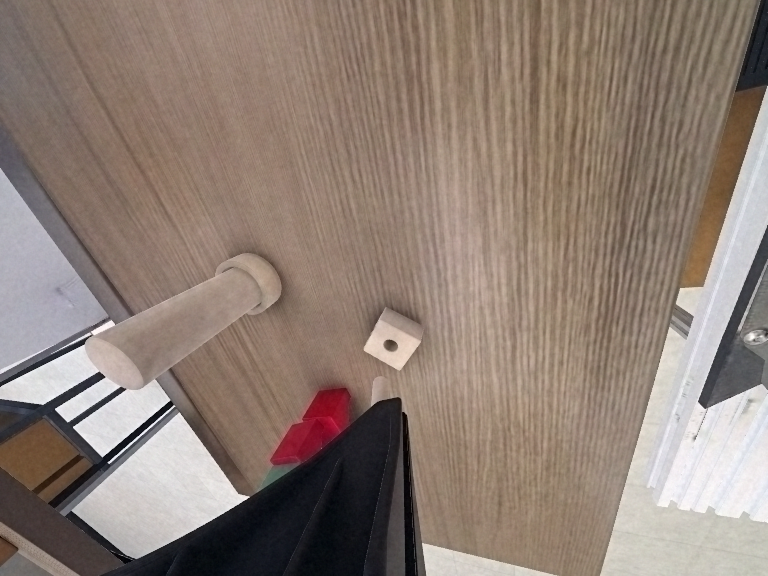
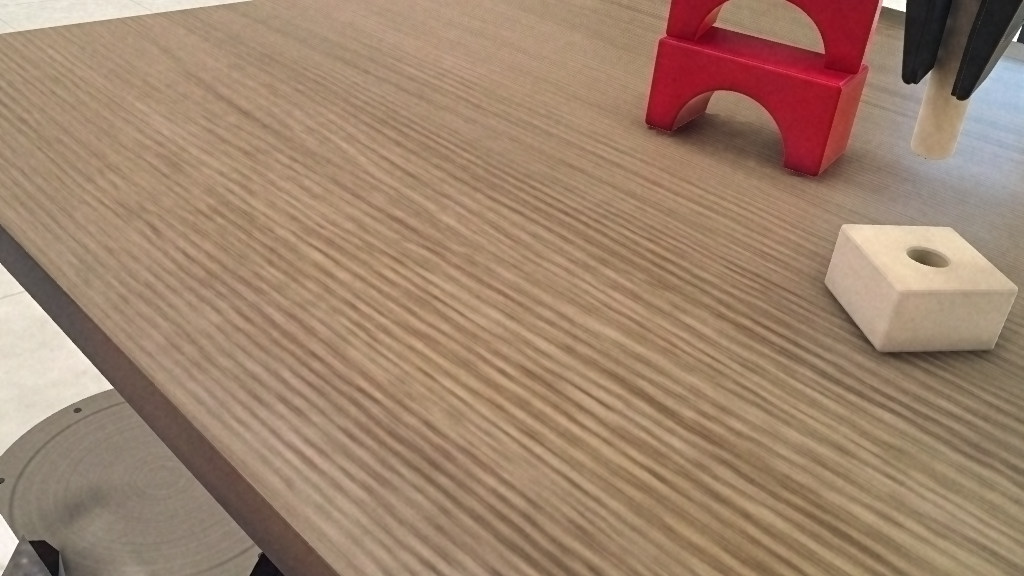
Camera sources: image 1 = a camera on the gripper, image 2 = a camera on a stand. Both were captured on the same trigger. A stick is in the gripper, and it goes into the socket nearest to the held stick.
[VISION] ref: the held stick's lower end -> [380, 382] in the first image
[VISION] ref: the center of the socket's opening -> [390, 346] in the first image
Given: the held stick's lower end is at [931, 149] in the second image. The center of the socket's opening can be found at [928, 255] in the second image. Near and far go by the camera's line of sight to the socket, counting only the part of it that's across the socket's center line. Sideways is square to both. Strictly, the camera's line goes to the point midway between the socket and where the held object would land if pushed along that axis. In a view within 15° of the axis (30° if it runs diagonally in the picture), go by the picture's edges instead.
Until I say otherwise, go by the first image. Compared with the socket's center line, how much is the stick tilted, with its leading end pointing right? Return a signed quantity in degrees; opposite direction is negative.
-12
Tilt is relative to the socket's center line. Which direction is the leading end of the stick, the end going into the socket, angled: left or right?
left
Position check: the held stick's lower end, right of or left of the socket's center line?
right
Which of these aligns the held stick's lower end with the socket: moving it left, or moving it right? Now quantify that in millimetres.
2 mm left
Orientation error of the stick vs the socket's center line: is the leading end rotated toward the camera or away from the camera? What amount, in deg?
9 deg away
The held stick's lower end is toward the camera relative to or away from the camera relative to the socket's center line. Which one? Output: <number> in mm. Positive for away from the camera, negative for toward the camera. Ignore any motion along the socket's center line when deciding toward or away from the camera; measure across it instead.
8
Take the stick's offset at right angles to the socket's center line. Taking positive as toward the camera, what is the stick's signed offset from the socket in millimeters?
-8 mm
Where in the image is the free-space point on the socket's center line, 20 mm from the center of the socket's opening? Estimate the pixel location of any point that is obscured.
[382, 368]
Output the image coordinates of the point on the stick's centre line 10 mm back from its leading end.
[380, 395]
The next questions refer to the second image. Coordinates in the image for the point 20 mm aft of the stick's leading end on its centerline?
[955, 68]
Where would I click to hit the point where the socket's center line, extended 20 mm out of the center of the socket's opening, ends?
[958, 175]
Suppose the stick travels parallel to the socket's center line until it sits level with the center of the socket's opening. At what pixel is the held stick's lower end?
[900, 240]
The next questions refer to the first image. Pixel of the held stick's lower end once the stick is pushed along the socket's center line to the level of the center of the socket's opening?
[390, 355]
